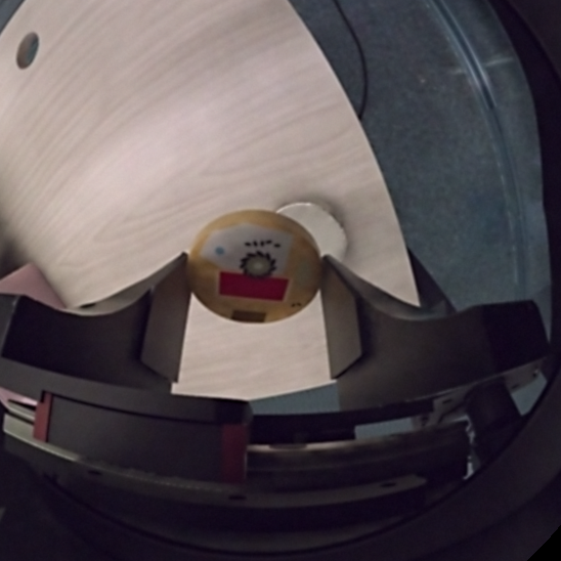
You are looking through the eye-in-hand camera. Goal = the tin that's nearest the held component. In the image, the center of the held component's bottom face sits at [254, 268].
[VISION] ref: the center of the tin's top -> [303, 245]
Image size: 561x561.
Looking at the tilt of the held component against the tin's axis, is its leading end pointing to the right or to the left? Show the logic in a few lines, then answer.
Leading end at [254, 268]
10 mm back along its center line: [254, 281]
If it were straight, that would be at [250, 277]
The difference has a component of 3.9 px to the right
At about 2.02 px/mm, that's 3.9 / 2.02 = 1.9 mm
Its back end leans asin(1.9 / 10) = 11° that way, so its leading end points to the left
=> left
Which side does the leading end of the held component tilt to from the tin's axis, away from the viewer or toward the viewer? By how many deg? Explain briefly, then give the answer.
If it were straight, the held component would be seen about 28° from end-on
It's seen about 40° from end-on
Its back end leans 40 - 28 = 12° away from the viewer, so its leading end points toward the viewer
=> 12 deg toward
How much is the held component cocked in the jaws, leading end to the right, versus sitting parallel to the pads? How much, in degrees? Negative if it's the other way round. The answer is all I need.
0
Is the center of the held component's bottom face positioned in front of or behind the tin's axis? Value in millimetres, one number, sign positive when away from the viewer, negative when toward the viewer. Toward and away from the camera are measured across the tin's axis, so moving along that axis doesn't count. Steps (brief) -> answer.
Leading end at [254, 268], tin at [303, 245]
Gap along the axis ≈ 69.9 mm
Pushed straight on, it lands at [271, 228]
Its miss has a component of 9.9 px toward the viewer
Scale that way ≈ 1.25 px/mm
Offset = 9.9 / 1.25 = 7.9 mm
=> -7.9
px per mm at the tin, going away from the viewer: 1.2
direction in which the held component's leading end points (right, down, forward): [0.04, -0.62, 0.78]
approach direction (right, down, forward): [0.20, -0.41, 0.89]
